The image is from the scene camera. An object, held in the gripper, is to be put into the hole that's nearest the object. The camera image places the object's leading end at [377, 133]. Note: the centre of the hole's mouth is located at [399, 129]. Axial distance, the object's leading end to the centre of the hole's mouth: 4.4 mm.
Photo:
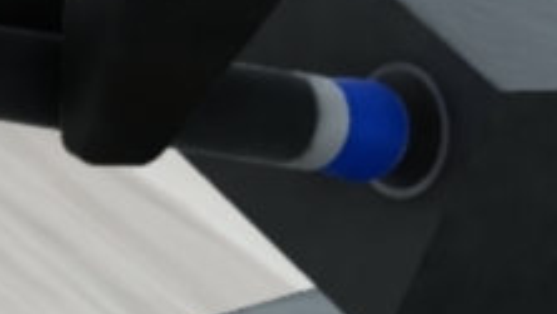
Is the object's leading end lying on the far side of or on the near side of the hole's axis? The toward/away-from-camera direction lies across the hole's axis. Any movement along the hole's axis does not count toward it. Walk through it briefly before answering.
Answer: Leading end at [377, 133], hole at [399, 129]
Gap along the axis ≈ 4.4 mm
Pushed straight in, it lands at [403, 132]
Its miss has a component of 4.6 px to the near side
Scale that way ≈ 6.09 px/mm
Offset = 4.6 / 6.09 = 0.8 mm
Final answer: Near side

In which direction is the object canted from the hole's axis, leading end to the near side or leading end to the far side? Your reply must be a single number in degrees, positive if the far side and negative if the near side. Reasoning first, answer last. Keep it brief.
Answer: If it were straight, the object would be seen about 45° from end-on
It's seen about 40° from end-on
Its back end leans 45 - 40 = 5° to the near side, so its leading end points to the far side
Final answer: 5

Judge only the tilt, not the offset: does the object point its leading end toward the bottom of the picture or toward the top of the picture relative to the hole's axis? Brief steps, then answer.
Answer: Leading end at [377, 133]
50 mm back along its center line: [72, 84]
If it were straight, that would be at [37, 142]
The difference has a component of 56.8 px toward the top of the picture
At about 9.59 px/mm, that's 56.8 / 9.59 = 5.9 mm
Its back end leans asin(5.9 / 50) = 7° that way, so its leading end points toward the bottom of the picture
Final answer: Down
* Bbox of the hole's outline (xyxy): [356, 70, 442, 189]
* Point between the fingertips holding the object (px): [48, 131]
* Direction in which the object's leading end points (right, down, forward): [0.53, 0.10, 0.84]
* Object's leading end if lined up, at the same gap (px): [372, 130]
